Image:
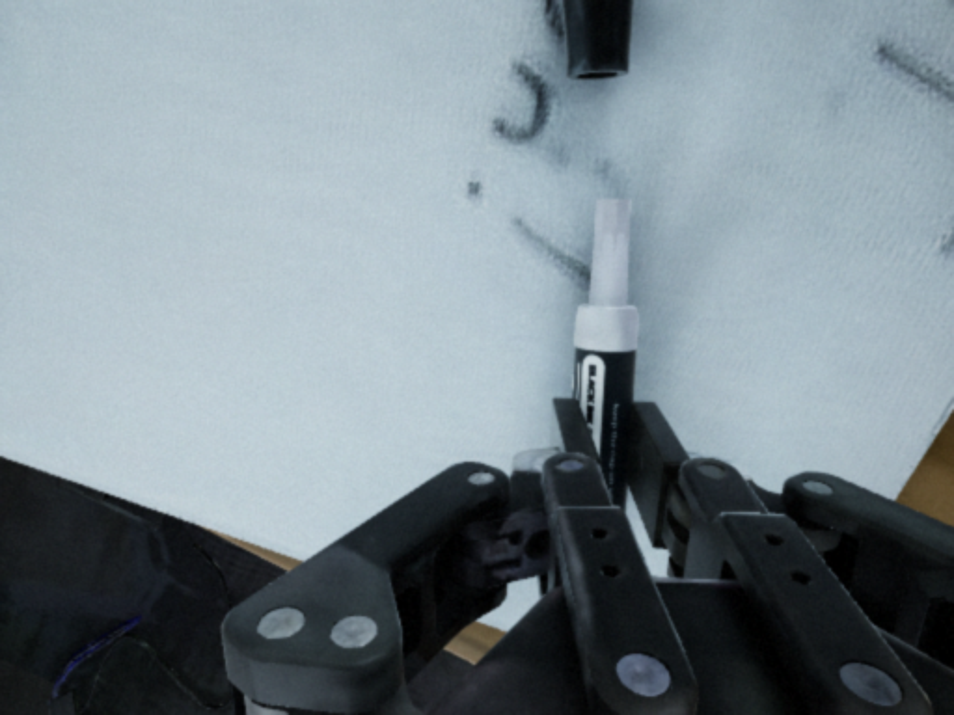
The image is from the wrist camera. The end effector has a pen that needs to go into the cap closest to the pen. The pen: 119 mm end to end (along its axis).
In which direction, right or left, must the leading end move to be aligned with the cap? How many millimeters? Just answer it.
left, 5 mm

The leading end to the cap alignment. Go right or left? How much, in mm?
left, 5 mm

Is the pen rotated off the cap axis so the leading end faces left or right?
right

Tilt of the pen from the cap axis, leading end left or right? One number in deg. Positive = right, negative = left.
2

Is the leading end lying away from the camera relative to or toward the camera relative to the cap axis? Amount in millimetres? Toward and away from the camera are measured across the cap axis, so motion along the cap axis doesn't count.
Can't tell exactly from this view: probably between 9 mm toward and 4 mm away. A closer look or another angle would help.

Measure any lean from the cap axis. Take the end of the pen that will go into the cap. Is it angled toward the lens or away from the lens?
Away from the lens

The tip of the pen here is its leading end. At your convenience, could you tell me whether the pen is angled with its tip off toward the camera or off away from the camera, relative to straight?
Away
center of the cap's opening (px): (597, 75)
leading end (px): (613, 199)
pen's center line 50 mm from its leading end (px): (602, 388)

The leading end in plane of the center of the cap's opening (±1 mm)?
no
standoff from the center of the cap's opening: 30 mm
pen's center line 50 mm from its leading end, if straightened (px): (609, 383)
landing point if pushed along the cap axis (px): (616, 72)
